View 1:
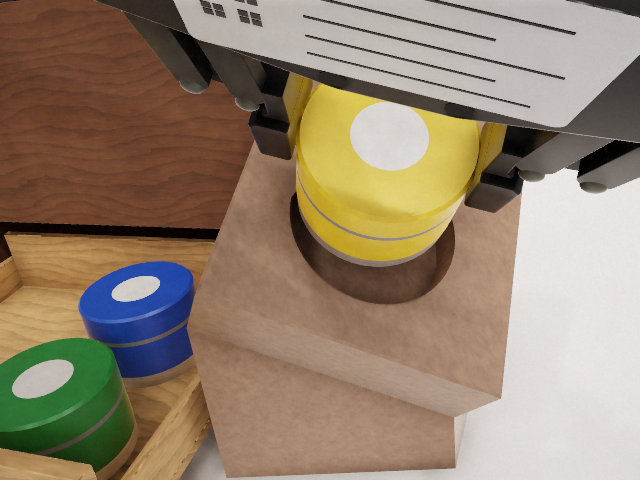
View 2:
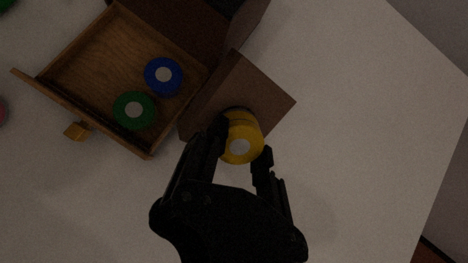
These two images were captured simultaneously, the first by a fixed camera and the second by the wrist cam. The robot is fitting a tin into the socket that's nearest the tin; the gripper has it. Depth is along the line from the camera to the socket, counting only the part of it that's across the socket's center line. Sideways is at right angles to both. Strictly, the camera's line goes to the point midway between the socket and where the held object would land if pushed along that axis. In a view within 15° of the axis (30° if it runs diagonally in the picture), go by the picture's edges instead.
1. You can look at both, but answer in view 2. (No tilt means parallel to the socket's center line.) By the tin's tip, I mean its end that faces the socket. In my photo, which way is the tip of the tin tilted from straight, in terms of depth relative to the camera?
Away from the camera
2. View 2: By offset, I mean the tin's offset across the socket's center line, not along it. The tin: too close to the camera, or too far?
Too close
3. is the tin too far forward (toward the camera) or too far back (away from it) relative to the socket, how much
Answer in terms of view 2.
too far forward, 4.2 mm
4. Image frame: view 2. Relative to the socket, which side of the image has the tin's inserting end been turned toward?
Right
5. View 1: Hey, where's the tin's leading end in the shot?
(374, 194)
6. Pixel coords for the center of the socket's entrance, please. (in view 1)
(374, 221)
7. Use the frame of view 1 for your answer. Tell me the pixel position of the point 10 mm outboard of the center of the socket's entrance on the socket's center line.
(389, 202)
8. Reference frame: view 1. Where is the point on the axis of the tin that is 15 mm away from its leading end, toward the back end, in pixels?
(382, 164)
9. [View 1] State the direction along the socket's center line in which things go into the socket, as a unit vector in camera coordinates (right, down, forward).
[-0.26, 0.43, 0.86]
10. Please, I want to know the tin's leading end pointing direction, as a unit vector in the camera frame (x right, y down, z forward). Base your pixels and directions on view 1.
[-0.03, 0.37, 0.93]
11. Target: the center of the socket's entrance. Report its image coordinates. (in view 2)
(233, 127)
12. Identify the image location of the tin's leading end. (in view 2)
(236, 127)
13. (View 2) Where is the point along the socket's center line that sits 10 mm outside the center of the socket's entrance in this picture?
(237, 133)
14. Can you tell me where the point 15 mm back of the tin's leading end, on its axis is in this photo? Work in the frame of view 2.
(238, 137)
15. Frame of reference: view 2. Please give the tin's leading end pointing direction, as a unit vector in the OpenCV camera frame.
[-0.10, -0.56, 0.82]
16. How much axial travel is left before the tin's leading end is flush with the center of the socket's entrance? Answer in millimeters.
6.9 mm
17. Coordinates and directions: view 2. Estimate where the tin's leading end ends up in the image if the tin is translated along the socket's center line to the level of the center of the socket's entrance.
(233, 123)
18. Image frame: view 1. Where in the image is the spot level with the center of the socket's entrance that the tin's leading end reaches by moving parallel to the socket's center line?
(365, 207)
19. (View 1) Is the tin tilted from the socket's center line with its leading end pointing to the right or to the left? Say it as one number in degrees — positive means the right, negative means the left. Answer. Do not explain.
9
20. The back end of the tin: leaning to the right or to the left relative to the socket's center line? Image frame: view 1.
left
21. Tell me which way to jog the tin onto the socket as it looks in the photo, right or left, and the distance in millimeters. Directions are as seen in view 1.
Right, 4.1 millimeters
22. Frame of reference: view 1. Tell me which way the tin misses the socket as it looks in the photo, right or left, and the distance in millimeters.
Left, 4.1 millimeters
